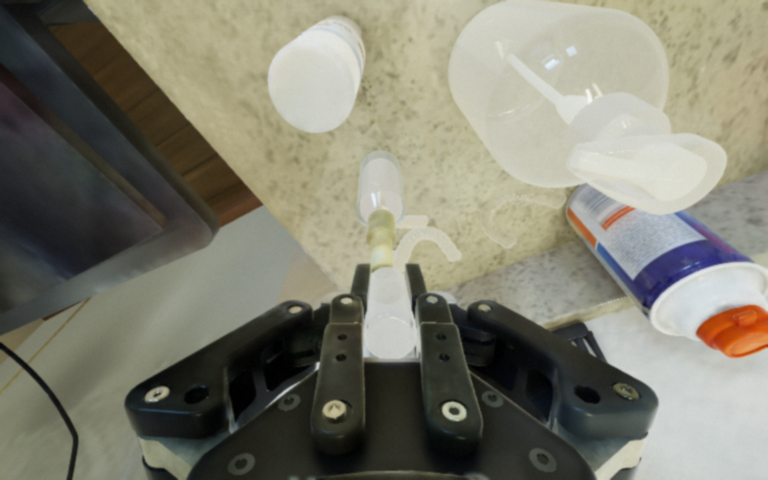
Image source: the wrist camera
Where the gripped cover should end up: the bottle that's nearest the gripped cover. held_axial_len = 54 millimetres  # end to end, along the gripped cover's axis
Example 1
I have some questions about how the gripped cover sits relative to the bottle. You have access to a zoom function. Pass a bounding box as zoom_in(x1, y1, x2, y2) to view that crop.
zoom_in(340, 210, 490, 360)
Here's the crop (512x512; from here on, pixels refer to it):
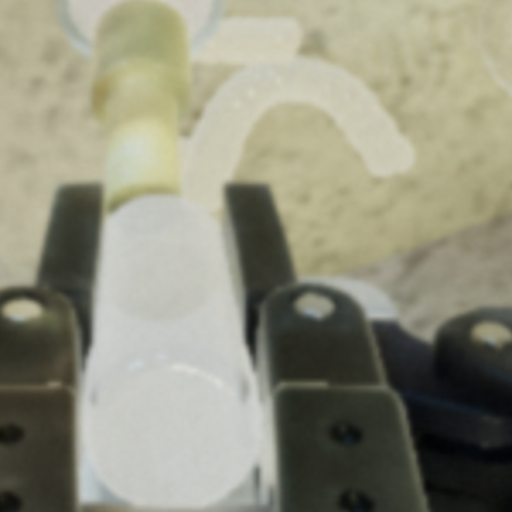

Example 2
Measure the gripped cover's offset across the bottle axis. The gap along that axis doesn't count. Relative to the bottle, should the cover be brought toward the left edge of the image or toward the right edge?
It should be brought toward the left edge.

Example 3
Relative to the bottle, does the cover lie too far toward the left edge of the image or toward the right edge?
It lies too far toward the right edge.

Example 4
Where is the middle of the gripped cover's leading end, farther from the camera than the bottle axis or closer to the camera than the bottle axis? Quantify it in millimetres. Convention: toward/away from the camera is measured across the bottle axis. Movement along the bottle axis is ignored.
5.4 mm farther

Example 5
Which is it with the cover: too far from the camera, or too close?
Too far from the camera, 5.4 mm.

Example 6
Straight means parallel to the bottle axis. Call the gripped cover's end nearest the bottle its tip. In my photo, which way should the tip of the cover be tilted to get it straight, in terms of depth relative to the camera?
Toward the camera

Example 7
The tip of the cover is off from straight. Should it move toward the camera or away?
toward
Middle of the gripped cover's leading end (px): x=160, y=258
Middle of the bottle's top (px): x=144, y=210
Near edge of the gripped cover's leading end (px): x=158, y=192
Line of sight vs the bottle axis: 42°
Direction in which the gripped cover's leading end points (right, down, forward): [-0.01, -0.21, 0.98]
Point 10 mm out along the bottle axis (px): x=144, y=256
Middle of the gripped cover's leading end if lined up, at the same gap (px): x=144, y=233
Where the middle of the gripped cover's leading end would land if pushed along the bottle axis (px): x=159, y=235
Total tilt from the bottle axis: 25°
